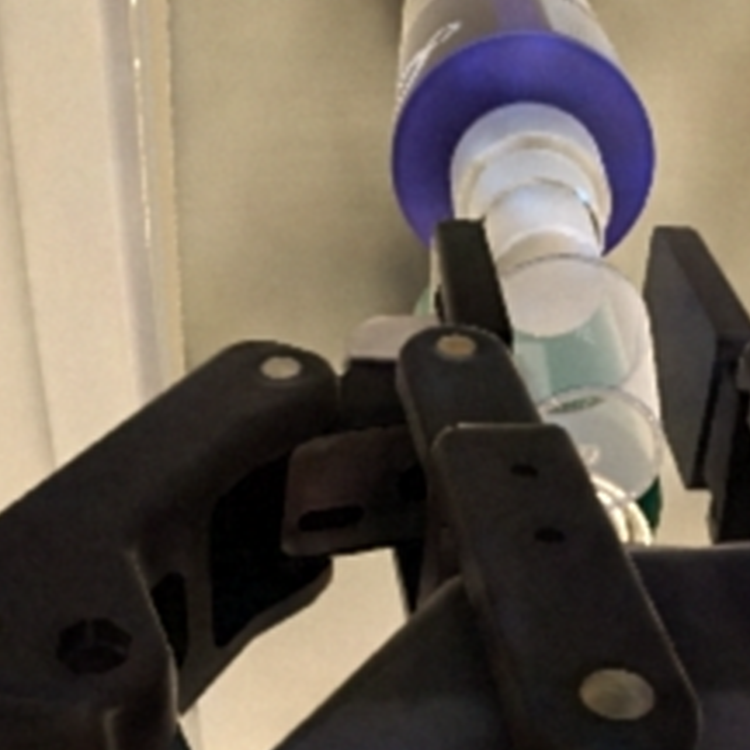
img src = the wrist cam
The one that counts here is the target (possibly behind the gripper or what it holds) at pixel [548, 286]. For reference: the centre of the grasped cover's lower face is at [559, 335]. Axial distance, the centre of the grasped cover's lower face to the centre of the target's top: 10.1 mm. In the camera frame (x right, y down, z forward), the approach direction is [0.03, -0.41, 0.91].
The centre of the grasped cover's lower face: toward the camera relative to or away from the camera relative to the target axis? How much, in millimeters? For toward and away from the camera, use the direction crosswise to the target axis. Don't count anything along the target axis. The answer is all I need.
Away, 2.9 mm
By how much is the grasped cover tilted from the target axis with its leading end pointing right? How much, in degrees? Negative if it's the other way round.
-1
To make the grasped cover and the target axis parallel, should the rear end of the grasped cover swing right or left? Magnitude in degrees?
Left, 1 degree
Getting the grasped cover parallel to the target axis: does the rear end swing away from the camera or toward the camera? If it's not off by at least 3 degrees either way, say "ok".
ok
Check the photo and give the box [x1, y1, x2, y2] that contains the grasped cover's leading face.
[469, 252, 648, 412]
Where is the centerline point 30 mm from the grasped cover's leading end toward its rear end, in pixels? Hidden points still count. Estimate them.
[587, 449]
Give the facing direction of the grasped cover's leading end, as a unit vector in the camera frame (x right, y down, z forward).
[0.01, -0.40, 0.92]
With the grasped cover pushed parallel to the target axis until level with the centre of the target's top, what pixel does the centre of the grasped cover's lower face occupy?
[552, 303]
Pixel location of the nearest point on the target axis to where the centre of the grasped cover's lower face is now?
[554, 317]
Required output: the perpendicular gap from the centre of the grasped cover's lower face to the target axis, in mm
2.9 mm
